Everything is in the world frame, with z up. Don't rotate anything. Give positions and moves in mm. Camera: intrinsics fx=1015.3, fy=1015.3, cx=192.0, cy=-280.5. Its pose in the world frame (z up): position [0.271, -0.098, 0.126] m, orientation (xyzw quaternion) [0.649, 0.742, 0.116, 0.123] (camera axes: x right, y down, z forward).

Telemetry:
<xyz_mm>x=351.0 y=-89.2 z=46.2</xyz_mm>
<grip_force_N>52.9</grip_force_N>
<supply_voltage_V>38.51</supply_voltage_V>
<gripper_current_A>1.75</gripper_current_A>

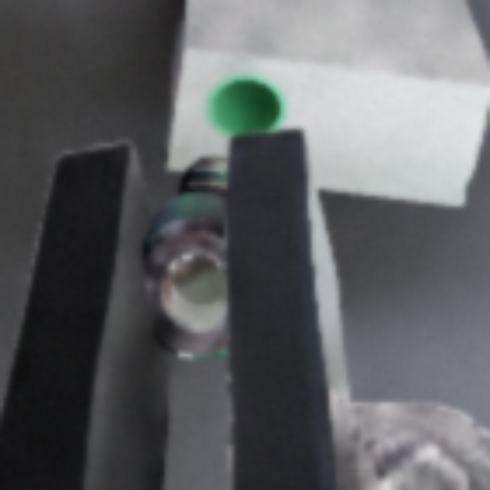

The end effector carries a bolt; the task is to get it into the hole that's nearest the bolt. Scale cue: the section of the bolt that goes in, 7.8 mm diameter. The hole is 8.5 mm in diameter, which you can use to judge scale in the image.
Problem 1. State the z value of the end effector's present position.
46.2 mm
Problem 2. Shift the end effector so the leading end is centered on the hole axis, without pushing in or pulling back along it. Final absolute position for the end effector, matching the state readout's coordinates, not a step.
x=347.0 y=-85.8 z=46.2
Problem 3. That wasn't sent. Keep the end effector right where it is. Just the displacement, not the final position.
x=0.0 y=0.0 z=0.0
